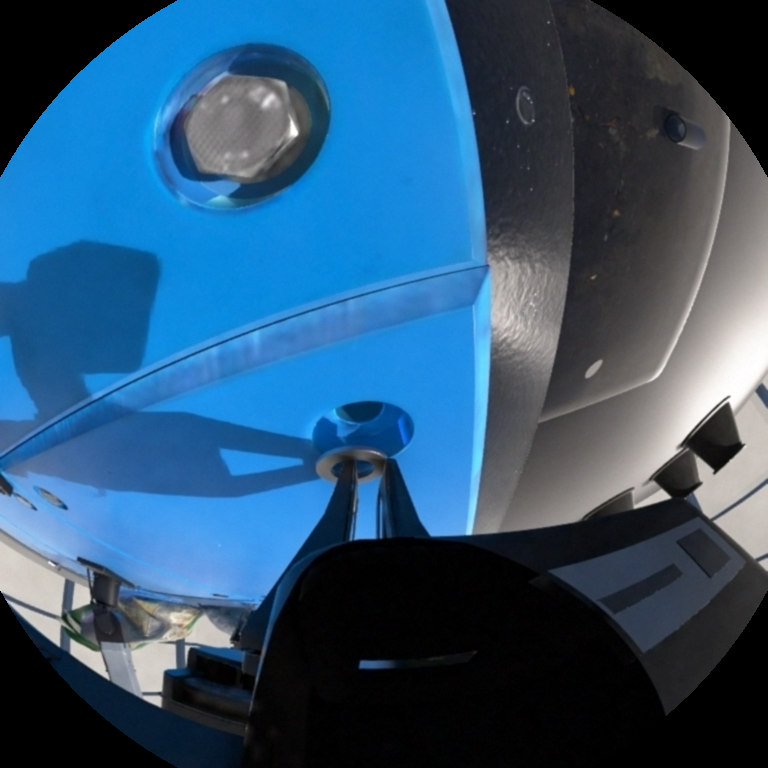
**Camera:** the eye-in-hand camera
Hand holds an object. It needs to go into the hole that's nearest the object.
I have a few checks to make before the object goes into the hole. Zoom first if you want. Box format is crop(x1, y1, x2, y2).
crop(250, 340, 450, 540)
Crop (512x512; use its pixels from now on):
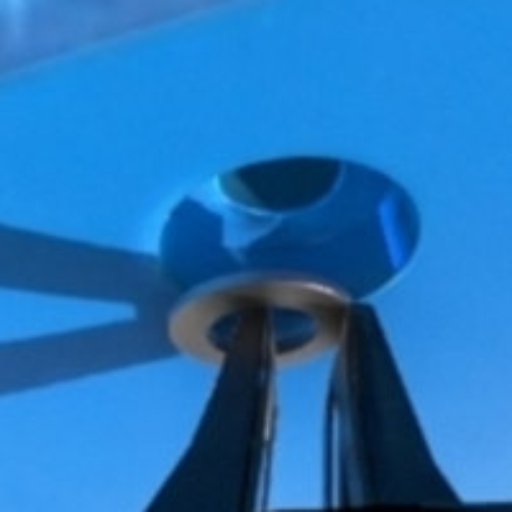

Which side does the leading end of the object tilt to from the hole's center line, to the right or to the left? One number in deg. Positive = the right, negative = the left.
1.3

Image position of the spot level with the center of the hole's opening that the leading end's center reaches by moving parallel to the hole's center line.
x=259, y=299

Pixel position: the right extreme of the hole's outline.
x=419, y=231

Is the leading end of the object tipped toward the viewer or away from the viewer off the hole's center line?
Toward

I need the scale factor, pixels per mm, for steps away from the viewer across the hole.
3.9

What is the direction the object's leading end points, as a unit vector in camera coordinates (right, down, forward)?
[-0.14, -0.72, 0.68]

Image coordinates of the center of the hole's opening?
x=290, y=249

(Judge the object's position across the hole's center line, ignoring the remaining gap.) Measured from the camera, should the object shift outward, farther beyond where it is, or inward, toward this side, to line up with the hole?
Inward

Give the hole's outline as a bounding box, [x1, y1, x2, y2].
[159, 158, 418, 318]

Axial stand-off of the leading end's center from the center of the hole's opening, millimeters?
4 mm

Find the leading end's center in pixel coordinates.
x=261, y=317

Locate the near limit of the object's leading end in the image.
x=253, y=269
